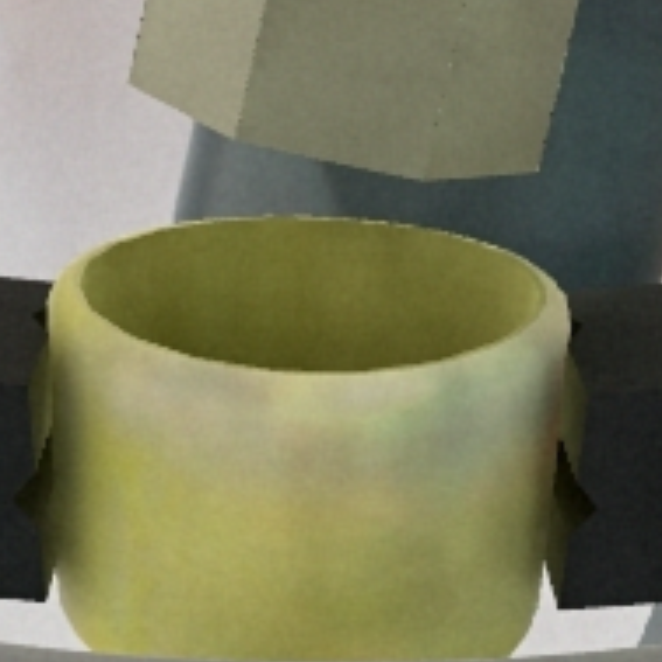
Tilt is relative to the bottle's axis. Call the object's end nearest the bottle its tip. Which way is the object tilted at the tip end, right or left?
Left

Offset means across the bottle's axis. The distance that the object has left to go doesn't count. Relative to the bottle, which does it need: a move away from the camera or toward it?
away

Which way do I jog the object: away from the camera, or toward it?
away

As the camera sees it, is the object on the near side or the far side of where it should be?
the near side

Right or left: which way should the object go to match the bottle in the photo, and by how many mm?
Left, 0.9 mm

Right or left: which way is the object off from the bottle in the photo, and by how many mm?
Right, 0.9 mm
